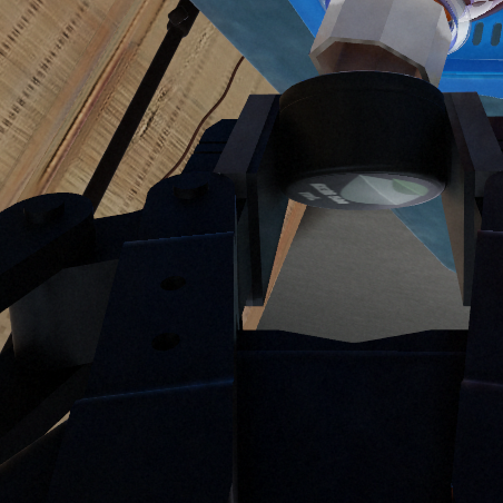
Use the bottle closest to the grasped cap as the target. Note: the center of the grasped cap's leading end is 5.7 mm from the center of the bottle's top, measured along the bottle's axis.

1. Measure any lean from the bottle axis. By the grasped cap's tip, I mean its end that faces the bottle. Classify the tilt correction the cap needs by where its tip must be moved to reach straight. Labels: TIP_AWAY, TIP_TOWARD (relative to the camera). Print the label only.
TIP_AWAY

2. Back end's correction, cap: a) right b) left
b
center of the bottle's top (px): (371, 75)
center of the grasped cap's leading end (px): (361, 100)
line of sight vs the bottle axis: 61°
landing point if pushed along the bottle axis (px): (370, 75)
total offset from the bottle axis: 0.2 mm
